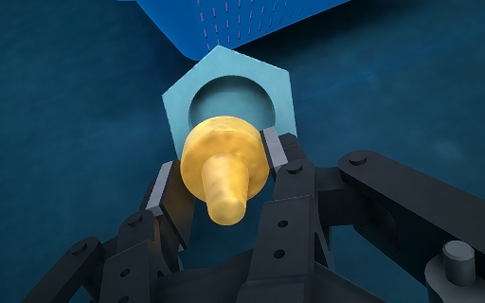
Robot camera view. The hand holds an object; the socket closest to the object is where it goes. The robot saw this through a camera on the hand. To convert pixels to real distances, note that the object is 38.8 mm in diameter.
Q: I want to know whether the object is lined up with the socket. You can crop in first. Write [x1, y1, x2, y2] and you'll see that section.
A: [140, 70, 360, 290]
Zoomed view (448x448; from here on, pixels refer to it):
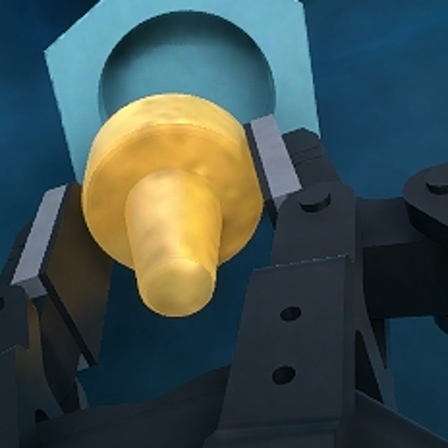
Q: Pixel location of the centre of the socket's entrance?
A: [187, 101]
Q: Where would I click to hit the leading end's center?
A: [172, 168]
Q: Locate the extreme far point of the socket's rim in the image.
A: [190, 185]
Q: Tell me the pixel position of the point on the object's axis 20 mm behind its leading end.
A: [174, 214]
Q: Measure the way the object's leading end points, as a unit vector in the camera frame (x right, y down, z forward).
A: [-0.07, -0.48, 0.88]
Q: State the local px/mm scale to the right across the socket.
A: 4.3
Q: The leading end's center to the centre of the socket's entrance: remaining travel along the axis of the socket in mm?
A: Can't tell exactly when looking along the axis: roughly 0 to 14 mm. A look from the side would settle it.
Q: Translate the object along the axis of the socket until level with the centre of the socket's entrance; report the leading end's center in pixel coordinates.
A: [172, 161]
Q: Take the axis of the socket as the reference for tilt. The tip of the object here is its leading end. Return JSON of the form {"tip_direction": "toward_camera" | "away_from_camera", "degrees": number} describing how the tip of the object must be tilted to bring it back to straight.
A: {"tip_direction": "away_from_camera", "degrees": 10}
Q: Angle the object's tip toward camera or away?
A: away
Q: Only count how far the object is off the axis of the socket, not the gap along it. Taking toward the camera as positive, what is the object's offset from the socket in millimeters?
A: -14.6 mm
